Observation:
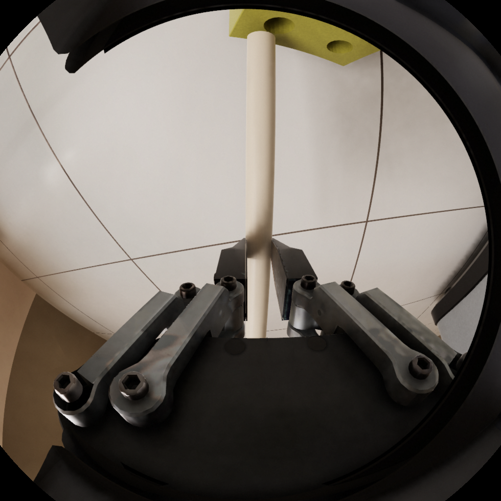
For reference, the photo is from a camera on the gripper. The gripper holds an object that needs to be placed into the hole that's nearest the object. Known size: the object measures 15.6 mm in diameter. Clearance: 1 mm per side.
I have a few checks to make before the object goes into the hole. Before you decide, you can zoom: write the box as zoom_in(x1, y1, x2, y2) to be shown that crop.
zoom_in(190, 10, 320, 140)
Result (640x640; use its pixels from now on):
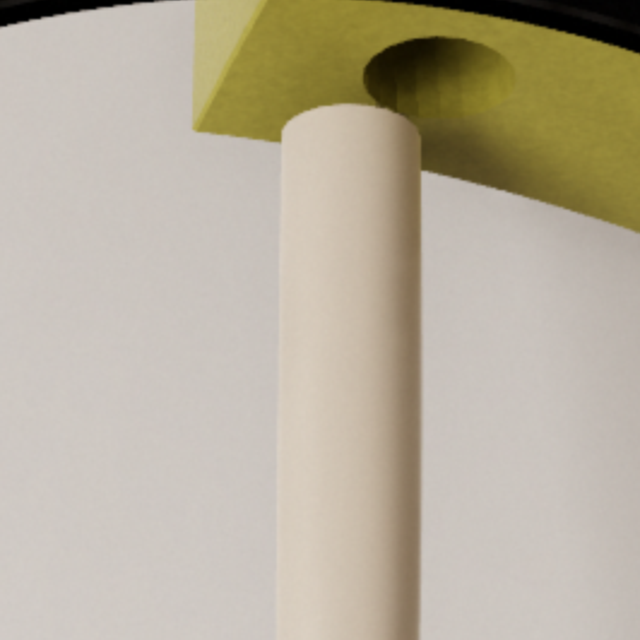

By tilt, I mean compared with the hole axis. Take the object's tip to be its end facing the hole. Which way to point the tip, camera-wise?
Away from the camera.

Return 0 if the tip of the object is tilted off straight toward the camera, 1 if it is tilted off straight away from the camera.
0

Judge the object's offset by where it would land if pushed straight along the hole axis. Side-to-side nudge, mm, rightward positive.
10.5 mm

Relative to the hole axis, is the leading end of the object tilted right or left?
Right

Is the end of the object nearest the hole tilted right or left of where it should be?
right

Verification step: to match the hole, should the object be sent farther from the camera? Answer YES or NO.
NO

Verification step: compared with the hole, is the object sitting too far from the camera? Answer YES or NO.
YES
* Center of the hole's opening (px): (439, 79)
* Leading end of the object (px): (350, 137)
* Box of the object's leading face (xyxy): [281, 104, 419, 167]
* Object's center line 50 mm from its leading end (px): (349, 509)
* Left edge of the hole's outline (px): (362, 80)
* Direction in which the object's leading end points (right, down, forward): [0.01, -0.92, -0.40]
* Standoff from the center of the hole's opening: 8.6 mm
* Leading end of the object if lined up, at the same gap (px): (443, 129)
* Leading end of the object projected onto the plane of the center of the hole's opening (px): (348, 87)
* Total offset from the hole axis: 10.6 mm
